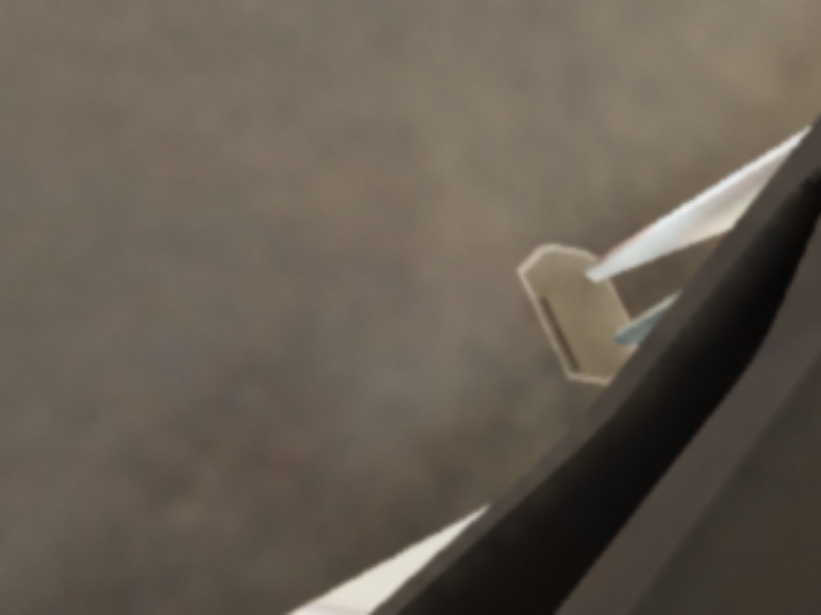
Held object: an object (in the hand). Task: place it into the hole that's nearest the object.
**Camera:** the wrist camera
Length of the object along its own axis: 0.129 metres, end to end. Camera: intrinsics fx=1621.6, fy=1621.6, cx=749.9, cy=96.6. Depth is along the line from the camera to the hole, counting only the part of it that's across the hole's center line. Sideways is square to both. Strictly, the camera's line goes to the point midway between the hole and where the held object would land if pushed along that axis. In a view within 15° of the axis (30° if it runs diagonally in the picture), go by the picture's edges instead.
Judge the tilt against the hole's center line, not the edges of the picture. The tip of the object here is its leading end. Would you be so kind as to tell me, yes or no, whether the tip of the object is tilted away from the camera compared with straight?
Yes
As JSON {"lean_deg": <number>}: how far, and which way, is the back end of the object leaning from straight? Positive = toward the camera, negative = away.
{"lean_deg": 3}
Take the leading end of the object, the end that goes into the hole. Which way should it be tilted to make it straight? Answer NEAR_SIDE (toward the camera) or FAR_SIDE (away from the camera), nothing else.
NEAR_SIDE
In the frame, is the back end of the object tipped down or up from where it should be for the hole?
down
